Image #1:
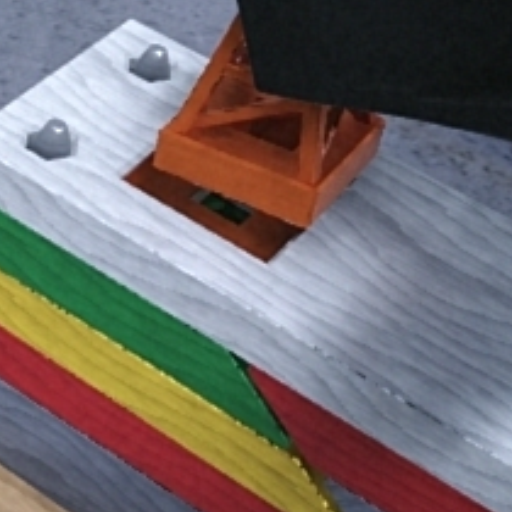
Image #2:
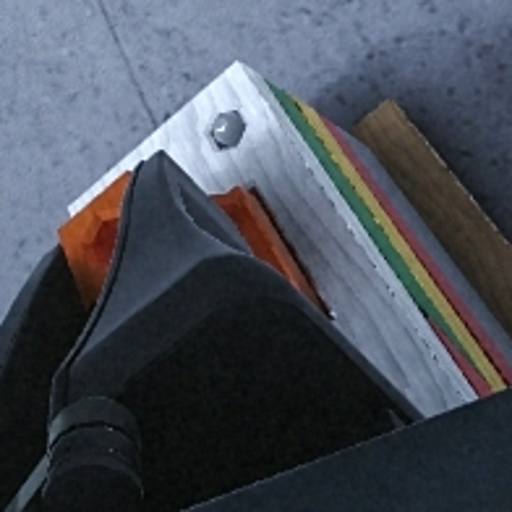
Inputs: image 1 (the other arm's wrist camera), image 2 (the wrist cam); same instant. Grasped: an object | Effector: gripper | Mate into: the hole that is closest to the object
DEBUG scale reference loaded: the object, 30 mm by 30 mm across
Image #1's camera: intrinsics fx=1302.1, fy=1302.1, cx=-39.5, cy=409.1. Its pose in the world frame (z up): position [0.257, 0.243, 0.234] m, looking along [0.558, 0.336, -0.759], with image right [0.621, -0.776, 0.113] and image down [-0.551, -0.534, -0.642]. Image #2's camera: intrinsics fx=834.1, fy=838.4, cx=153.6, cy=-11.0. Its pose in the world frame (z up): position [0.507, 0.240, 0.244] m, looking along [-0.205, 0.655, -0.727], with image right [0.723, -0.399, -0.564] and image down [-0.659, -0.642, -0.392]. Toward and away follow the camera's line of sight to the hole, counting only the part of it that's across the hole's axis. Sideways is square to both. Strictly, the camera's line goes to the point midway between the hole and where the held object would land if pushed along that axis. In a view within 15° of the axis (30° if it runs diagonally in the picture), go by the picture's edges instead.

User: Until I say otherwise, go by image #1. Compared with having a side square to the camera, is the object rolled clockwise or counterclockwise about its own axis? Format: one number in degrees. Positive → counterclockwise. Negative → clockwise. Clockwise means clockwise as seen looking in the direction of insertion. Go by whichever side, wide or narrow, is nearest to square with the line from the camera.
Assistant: -19
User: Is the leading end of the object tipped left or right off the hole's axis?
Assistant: right
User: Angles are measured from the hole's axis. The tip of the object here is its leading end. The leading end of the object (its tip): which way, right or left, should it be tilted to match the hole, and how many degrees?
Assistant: Left, 6°
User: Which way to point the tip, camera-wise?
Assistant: Away from the camera.
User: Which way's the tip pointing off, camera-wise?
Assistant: Toward the camera.
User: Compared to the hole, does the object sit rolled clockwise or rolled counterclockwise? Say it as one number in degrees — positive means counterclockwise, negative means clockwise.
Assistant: 2
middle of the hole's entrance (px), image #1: (236, 176)
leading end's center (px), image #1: (264, 163)
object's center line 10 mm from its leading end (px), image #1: (276, 114)
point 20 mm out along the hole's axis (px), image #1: (268, 85)
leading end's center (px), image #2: (233, 301)
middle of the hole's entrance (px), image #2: (231, 291)
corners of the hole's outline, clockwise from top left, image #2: (144, 270), (252, 180), (333, 316), (208, 411)
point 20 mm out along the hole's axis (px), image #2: (178, 277)
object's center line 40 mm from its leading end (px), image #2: (110, 239)
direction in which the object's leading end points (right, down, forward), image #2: [0.57, 0.50, 0.65]
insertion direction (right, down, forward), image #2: [0.56, 0.39, 0.73]
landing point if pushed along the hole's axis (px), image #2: (244, 304)
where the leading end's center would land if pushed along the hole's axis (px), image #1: (257, 183)
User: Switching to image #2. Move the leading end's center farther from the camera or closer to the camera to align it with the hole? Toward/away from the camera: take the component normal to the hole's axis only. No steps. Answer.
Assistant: farther
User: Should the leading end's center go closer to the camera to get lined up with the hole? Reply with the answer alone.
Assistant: no
